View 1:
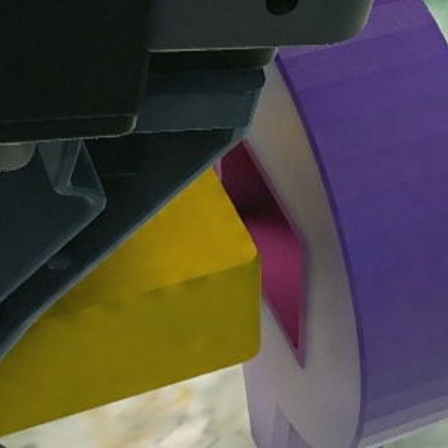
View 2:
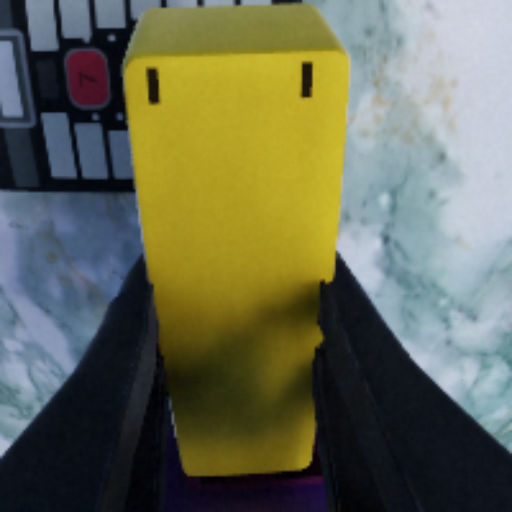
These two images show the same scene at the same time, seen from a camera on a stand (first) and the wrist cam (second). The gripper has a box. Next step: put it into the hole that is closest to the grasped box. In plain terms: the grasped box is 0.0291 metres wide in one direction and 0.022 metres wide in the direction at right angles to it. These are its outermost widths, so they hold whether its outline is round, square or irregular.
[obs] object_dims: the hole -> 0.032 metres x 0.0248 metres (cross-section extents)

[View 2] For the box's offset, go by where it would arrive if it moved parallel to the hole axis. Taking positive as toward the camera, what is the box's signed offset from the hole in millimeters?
+3.1 mm
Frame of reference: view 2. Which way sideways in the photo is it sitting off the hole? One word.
left
